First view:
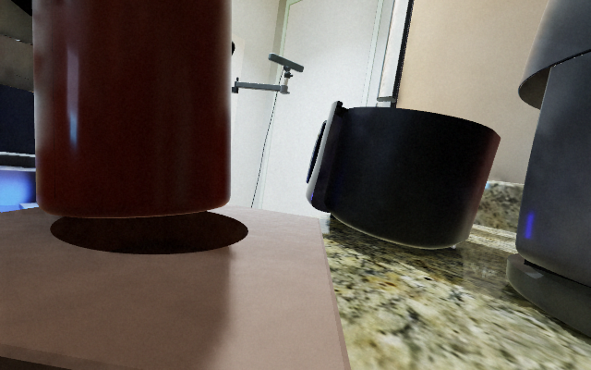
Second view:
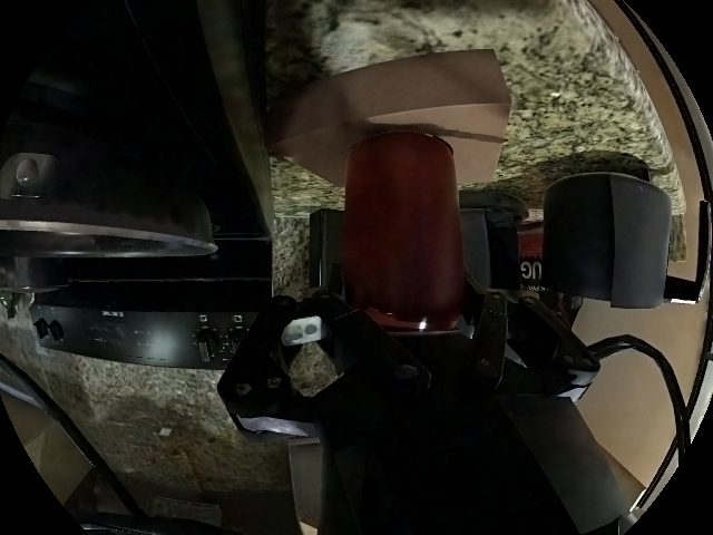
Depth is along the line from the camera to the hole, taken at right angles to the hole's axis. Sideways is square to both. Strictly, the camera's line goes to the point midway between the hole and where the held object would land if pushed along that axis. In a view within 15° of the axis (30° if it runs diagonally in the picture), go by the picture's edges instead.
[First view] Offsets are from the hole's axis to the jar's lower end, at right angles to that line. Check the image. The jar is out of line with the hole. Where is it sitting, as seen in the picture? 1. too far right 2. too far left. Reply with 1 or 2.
2
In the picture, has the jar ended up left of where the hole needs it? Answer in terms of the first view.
Yes
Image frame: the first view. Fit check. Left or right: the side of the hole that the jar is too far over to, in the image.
Left
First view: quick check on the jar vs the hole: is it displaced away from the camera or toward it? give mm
away from the camera, 5.2 mm
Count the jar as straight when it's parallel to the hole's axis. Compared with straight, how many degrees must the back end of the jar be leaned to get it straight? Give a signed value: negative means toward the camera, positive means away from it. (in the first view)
-5.5°
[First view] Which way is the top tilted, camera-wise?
Away from the camera.
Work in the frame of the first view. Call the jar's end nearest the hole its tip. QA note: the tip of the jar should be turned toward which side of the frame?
Left
